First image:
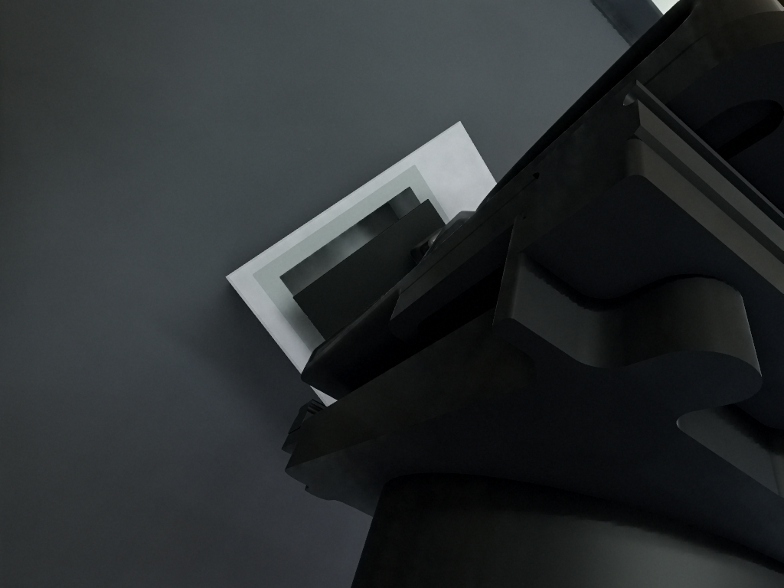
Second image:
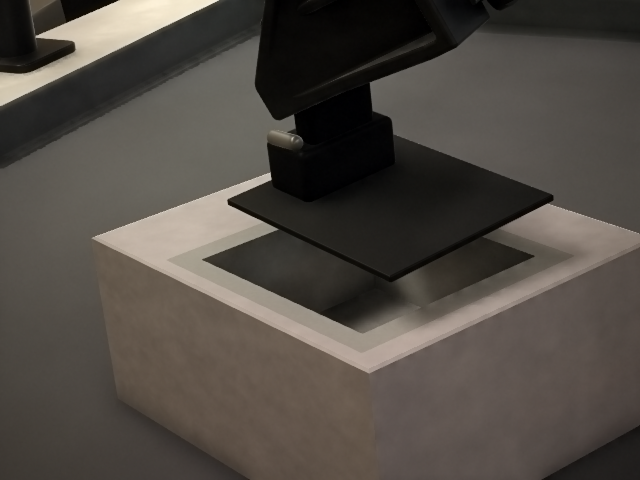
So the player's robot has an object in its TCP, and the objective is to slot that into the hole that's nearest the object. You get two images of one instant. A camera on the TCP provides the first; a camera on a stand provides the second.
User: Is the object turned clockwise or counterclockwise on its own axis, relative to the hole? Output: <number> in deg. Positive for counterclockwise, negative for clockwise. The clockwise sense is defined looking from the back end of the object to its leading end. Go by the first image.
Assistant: 0
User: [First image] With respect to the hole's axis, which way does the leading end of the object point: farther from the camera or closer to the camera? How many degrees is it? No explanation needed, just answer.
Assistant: 4° farther
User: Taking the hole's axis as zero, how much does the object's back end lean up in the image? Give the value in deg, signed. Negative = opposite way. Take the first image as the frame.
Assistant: 1
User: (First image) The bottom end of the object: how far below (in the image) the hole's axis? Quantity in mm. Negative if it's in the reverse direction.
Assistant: 7.8
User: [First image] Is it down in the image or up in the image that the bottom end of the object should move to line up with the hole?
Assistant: up
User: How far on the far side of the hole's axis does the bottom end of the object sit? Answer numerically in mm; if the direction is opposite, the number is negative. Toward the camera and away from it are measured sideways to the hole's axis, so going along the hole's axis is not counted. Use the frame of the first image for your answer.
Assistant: 2.3
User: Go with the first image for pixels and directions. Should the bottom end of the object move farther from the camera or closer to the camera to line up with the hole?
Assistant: closer
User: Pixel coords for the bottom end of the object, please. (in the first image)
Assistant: [404, 303]
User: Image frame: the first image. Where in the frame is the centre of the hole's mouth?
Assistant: [387, 286]
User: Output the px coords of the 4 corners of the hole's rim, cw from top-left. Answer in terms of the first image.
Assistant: [279, 276], [409, 186], [478, 293], [363, 390]
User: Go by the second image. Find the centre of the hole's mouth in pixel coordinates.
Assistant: [364, 257]
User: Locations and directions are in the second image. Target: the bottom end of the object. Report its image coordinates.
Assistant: [387, 203]
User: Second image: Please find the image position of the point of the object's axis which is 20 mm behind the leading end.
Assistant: [380, 138]
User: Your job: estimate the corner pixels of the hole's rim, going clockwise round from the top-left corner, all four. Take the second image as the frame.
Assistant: [201, 259], [366, 195], [535, 256], [362, 333]
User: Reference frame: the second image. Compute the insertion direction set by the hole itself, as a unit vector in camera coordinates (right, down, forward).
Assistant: [0.10, 0.92, 0.39]
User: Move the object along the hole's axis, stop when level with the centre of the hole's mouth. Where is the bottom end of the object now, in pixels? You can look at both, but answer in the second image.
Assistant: [391, 251]
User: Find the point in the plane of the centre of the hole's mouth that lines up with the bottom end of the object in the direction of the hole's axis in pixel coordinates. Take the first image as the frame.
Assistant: [392, 303]
